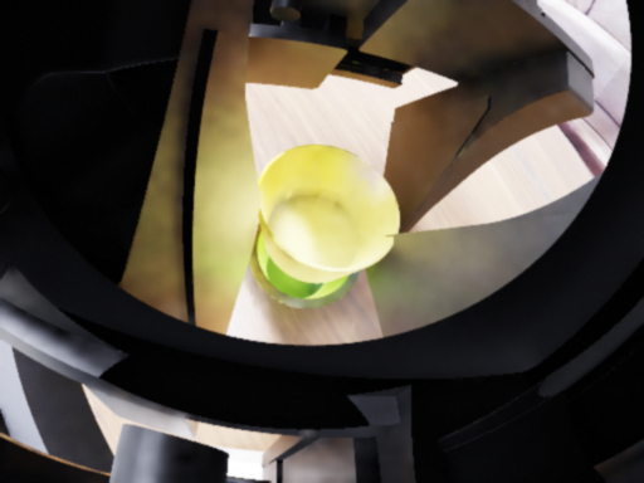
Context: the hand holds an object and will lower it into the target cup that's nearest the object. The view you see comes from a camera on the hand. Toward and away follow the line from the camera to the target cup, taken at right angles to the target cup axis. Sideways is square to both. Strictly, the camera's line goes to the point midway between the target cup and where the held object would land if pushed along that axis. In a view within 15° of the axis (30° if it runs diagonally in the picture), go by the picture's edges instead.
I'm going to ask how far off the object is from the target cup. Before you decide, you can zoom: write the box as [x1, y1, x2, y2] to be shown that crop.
[230, 150, 400, 320]
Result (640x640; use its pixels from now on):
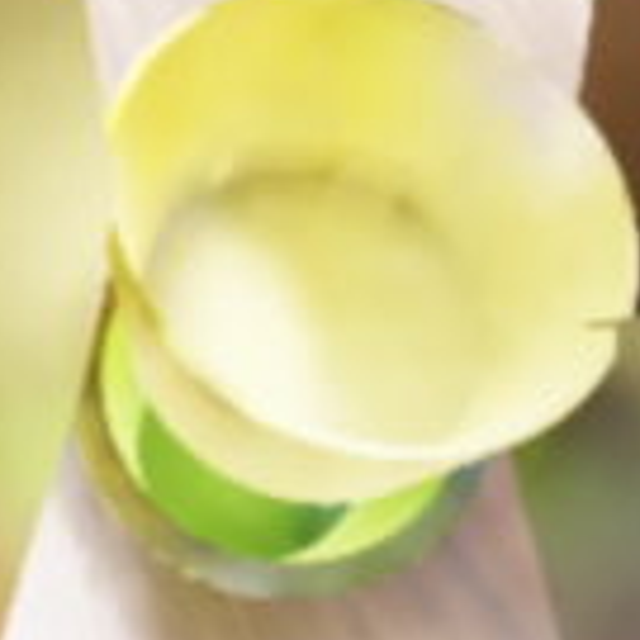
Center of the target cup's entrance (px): (289, 376)
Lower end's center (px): (313, 322)
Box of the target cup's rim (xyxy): [102, 212, 465, 561]
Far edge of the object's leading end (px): (383, 188)
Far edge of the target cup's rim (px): (363, 233)
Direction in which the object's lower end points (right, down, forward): [-0.26, 0.42, 0.87]
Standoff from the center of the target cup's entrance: 17.0 mm
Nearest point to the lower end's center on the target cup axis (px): (315, 325)
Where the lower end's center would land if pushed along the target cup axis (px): (287, 373)
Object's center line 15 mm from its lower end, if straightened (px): (342, 264)

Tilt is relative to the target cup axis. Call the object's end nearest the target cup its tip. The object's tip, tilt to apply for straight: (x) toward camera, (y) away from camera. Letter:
y

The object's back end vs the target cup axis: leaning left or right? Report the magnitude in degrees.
0.5 degrees right

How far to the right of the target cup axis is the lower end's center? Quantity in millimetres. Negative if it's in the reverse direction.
-0.4
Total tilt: 4.1 degrees
